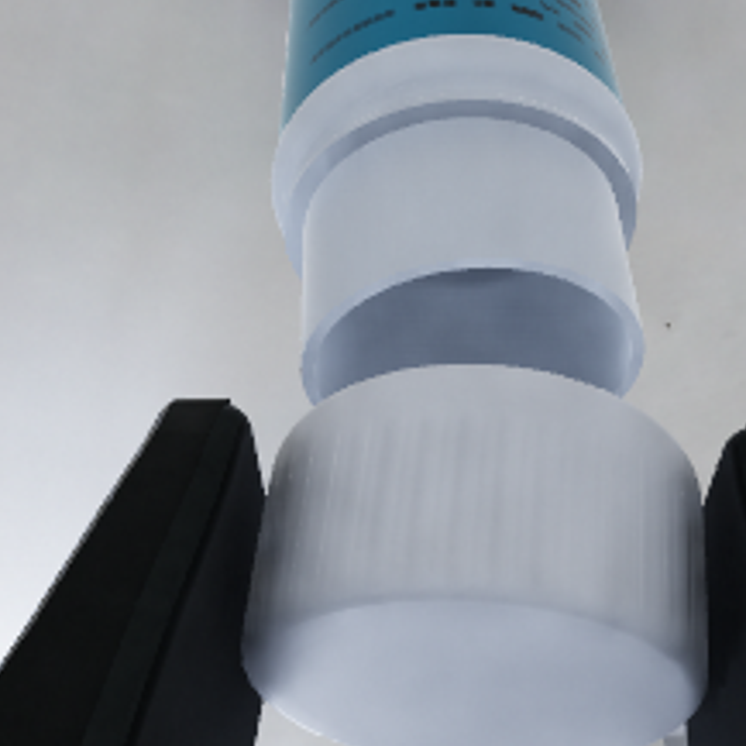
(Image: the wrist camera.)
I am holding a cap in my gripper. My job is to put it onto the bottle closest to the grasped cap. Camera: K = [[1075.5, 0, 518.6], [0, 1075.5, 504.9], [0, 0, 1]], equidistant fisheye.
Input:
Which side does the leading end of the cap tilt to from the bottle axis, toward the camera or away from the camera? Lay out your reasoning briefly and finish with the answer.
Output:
Leading end at (486,499)
10 mm back along its center line: (478,605)
If it were straight, that would be at (496,609)
The difference has a component of 4.2 px toward the camera
At about 4.76 px/mm, that's 4.2 / 4.76 = 0.9 mm
Its back end leans asin(0.9 / 10) = 5° that way, so its leading end points away from the camera
=> away
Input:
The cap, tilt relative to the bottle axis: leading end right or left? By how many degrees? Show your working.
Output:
Leading end at (486,499)
10 mm back along its center line: (478,605)
If it were straight, that would be at (496,609)
The difference has a component of 17.6 px left
At about 12.63 px/mm, that's 17.6 / 12.63 = 1.4 mm
Its back end leans asin(1.4 / 10) = 8° that way, so its leading end points right
=> right, 8°
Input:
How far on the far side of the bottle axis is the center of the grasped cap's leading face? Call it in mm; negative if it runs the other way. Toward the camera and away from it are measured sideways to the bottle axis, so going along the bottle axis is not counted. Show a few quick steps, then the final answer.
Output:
Leading end at (486,499), bottle at (473,371)
Gap along the axis ≈ 12.8 mm
Pushed straight on, it lands at (474,373)
Its miss has a component of 2.5 px away from the camera
Scale that way ≈ 6.36 px/mm
Offset = 2.5 / 6.36 = 0.4 mm
=> 0.4
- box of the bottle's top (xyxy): [301, 257, 644, 458]
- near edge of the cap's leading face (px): (476,360)
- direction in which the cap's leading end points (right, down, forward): [0.04, -0.84, 0.54]
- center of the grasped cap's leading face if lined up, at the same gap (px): (485,497)
